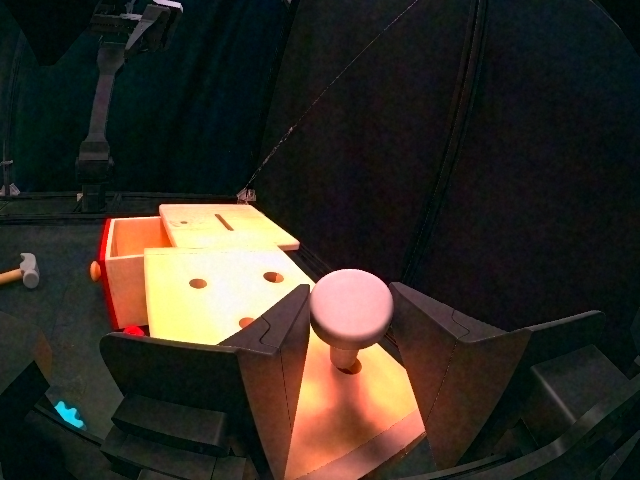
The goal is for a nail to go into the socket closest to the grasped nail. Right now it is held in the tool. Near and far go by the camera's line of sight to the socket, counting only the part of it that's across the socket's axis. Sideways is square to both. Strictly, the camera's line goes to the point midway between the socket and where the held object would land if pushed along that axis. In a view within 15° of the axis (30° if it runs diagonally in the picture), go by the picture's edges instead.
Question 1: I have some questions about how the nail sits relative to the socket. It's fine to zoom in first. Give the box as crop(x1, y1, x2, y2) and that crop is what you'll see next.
crop(280, 290, 400, 410)
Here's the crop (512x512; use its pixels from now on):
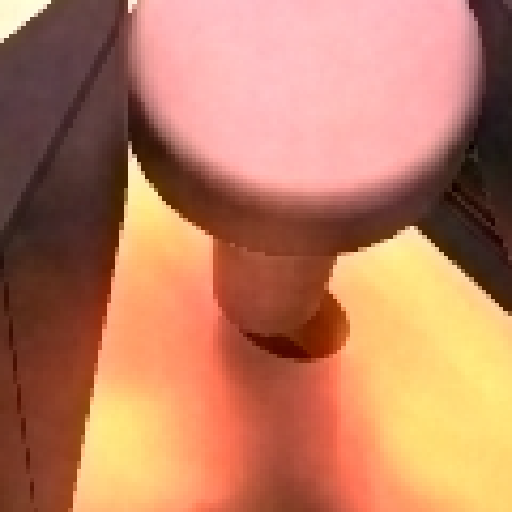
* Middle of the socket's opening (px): (290, 315)
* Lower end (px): (268, 285)
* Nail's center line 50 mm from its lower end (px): (303, 73)
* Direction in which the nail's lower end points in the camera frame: [0.00, 0.73, 0.68]
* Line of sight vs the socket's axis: 47.3°
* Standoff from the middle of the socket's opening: 5 mm
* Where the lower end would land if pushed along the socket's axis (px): (258, 309)
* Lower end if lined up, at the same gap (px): (301, 291)
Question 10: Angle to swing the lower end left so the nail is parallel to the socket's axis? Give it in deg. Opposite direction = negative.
+4.5
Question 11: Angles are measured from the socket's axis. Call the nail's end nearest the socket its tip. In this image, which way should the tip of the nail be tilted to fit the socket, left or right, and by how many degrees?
Left, 4.5 degrees
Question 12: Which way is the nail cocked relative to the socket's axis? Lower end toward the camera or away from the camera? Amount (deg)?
Away, 25.7°
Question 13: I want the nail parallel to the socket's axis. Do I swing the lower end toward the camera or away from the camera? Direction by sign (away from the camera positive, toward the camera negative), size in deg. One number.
-25.7
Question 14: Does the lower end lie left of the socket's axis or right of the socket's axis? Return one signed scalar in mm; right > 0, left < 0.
-4
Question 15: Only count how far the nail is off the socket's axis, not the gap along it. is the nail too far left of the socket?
yes
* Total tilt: 26.0°
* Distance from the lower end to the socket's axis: 4 mm
